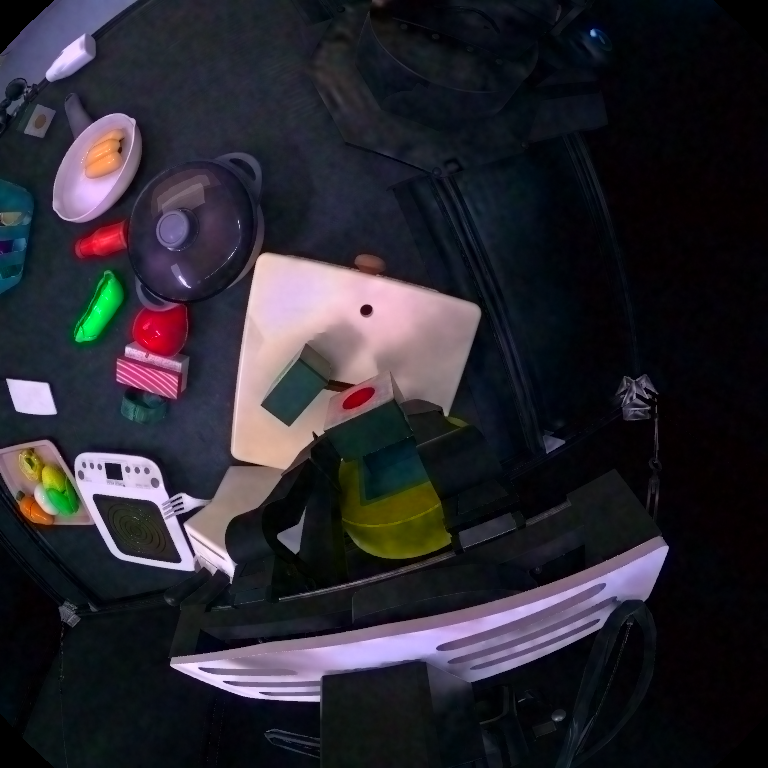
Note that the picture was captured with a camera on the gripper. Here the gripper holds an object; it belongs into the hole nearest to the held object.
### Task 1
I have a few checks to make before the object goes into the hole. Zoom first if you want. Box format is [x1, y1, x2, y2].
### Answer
[300, 350, 500, 550]
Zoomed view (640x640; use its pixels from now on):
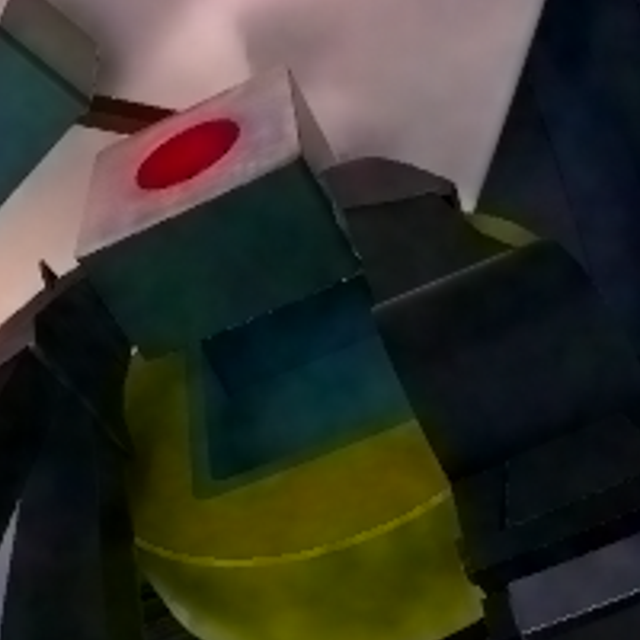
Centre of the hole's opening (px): (318, 360)
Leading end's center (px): (248, 258)
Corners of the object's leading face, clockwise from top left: (154, 245), (339, 162), (364, 273), (143, 367)
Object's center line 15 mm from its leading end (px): (205, 186)
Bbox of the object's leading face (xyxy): [143, 162, 364, 367]
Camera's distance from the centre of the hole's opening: 17.6 cm
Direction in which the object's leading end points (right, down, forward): [0.44, 0.82, 0.38]
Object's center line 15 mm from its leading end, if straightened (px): (210, 182)
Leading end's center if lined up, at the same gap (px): (285, 294)
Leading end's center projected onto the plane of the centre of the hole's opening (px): (280, 321)

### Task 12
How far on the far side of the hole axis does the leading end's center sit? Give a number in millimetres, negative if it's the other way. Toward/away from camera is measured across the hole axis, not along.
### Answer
15.8

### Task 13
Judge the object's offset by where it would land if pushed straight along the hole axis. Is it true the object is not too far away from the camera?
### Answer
No

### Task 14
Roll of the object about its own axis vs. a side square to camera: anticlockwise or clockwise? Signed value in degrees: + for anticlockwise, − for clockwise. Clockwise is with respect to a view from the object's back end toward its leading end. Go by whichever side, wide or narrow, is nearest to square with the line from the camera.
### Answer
-13.9

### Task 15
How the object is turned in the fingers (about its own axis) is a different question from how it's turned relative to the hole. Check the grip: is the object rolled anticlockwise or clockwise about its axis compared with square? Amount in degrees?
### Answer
0.5° anticlockwise

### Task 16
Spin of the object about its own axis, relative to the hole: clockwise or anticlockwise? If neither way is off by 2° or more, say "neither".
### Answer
Clockwise

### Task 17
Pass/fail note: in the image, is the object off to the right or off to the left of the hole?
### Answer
Off to the left

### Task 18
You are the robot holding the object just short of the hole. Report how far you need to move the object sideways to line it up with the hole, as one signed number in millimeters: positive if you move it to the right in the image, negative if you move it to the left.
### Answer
+2.7 mm

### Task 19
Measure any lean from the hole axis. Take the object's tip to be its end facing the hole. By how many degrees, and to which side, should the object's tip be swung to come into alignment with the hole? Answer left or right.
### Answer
3.5 degrees, left

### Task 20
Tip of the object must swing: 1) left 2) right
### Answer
1
